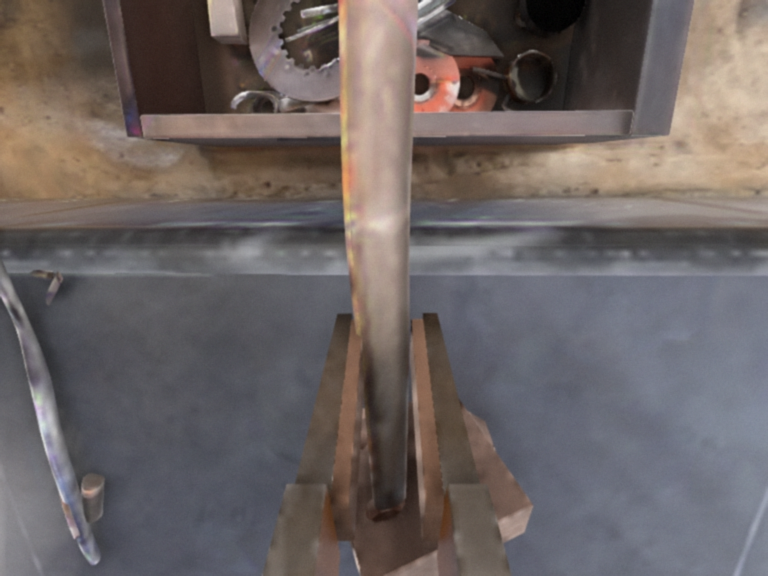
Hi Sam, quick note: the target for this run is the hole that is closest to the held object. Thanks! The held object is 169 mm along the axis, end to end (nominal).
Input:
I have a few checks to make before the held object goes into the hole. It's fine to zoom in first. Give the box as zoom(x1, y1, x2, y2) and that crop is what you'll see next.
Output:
zoom(320, 390, 480, 550)
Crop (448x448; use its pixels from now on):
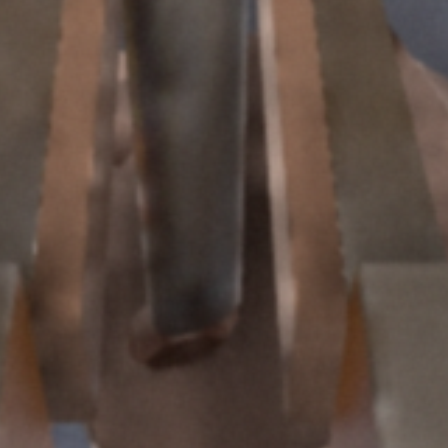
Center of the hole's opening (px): (181, 325)
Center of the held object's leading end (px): (194, 317)
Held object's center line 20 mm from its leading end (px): (193, 185)
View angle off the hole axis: 26°
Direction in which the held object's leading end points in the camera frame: [0.02, 0.92, 0.40]
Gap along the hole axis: 2.8 mm
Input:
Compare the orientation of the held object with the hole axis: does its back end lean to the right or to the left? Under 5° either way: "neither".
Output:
neither
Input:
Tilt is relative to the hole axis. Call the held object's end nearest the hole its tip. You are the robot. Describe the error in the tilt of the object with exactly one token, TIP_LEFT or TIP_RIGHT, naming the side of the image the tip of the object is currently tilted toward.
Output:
TIP_LEFT
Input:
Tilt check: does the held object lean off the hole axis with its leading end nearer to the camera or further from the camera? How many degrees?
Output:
11° nearer
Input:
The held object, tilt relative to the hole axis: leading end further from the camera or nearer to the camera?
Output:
Nearer
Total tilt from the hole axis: 11°
